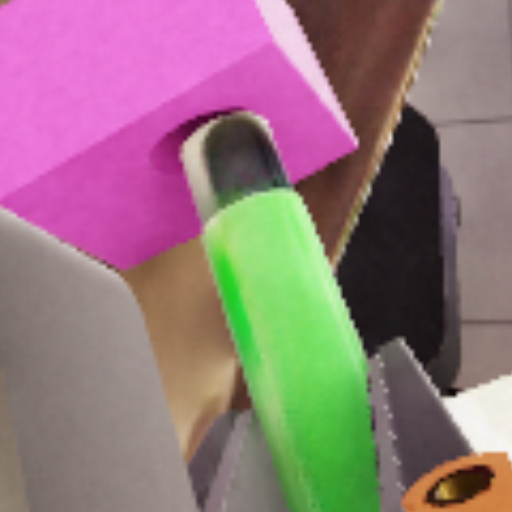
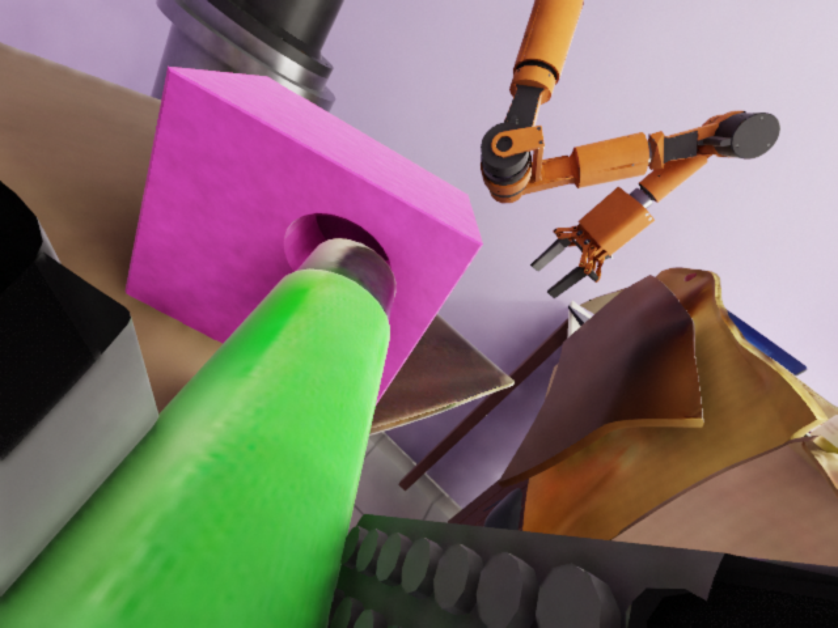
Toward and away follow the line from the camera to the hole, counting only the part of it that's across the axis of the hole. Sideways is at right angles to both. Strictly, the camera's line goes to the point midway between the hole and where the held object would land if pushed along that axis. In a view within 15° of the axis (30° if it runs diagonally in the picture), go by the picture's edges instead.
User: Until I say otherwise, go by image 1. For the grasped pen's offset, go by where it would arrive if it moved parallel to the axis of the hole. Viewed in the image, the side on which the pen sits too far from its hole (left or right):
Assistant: Right

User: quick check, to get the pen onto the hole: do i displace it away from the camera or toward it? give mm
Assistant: away from the camera, 1.6 mm
